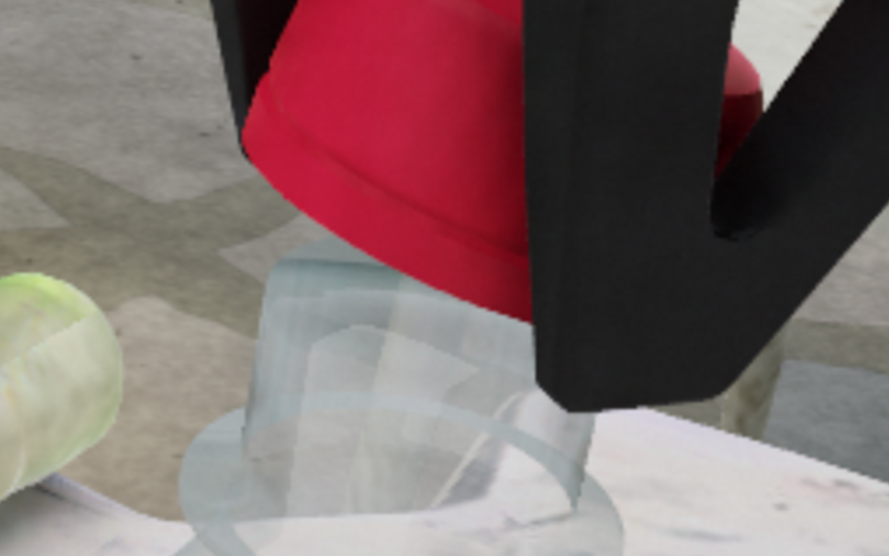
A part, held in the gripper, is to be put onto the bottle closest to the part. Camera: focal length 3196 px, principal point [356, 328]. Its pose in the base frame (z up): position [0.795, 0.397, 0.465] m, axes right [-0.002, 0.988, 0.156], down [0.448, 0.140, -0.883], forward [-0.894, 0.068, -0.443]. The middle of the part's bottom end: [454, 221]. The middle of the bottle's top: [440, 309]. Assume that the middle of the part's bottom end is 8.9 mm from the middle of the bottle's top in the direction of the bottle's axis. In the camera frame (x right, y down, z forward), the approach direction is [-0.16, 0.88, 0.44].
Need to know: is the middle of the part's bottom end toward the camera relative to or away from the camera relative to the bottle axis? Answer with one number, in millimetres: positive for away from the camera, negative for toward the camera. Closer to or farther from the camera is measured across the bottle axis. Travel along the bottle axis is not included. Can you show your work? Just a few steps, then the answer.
Leading end at [454, 221], bottle at [440, 309]
Gap along the axis ≈ 8.9 mm
Pushed straight on, it lands at [432, 335]
Its miss has a component of 26.1 px toward the camera
Scale that way ≈ 6.19 px/mm
Offset = 26.1 / 6.19 = 4.2 mm
Answer: -4.2
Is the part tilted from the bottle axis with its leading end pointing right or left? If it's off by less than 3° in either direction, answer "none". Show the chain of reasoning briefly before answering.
Leading end at [454, 221]
10 mm back along its center line: [514, 92]
If it were straight, that would be at [479, 87]
The difference has a component of 35.0 px right
At about 14.8 px/mm, that's 35.0 / 14.8 = 2.4 mm
Its tail end leans asin(2.4 / 10) = 14° that way, so its leading end points left
Answer: left
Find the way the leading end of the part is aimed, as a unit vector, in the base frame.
[0.10, -0.25, -0.96]
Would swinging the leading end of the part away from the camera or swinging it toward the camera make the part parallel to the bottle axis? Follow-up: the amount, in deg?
away, 7°
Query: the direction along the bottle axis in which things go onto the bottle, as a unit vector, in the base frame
[0.00, 0.00, -1.00]
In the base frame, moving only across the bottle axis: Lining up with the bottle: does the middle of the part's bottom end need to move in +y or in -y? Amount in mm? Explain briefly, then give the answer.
Move right ≈ 0.2 mm, along [0.10, 0.99, 0.00]
Move away from the camera ≈ 4.2 mm, along [-0.99, 0.10, 0.00]
y: 0.2 × 0.99 + 4.2 × 0.1 = 0.6 mm
Answer: +y, 0.6 mm
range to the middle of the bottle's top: 22.8 cm
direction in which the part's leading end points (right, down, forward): [-0.40, 0.86, 0.32]
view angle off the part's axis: 74°
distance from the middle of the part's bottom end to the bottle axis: 4.2 mm
